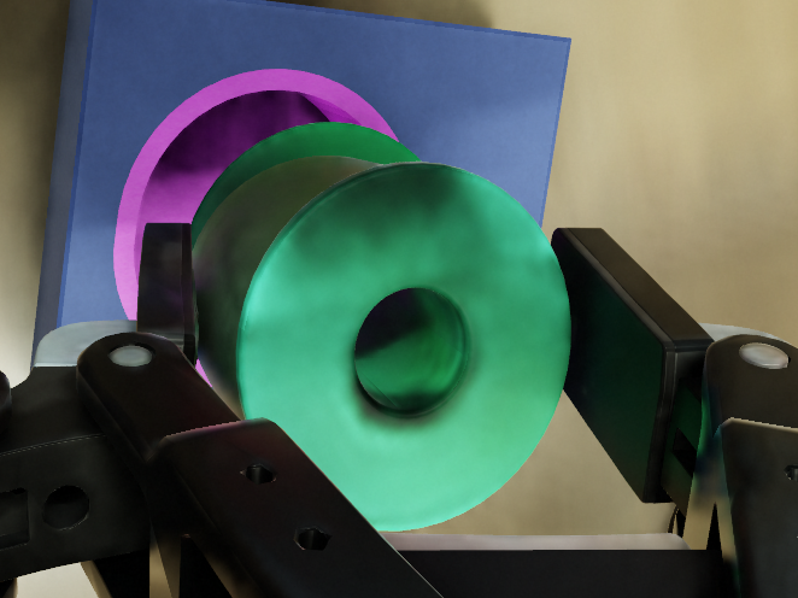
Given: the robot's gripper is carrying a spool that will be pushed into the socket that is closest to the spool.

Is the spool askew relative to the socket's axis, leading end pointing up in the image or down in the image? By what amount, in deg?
0°

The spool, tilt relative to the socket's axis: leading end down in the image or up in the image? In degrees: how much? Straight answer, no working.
0°

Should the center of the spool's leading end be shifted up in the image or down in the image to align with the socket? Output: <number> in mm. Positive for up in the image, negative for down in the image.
2.4

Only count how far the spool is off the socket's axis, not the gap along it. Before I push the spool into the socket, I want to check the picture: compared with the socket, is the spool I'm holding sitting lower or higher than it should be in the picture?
lower
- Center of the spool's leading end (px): (321, 273)
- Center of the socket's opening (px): (270, 234)
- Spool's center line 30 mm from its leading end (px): (396, 331)
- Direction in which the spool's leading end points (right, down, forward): [-0.23, -0.14, 0.96]
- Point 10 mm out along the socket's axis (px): (288, 247)
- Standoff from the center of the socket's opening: 18.4 mm
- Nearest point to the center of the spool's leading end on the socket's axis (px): (304, 260)
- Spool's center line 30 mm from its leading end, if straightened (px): (396, 330)
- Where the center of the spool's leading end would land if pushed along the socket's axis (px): (286, 246)
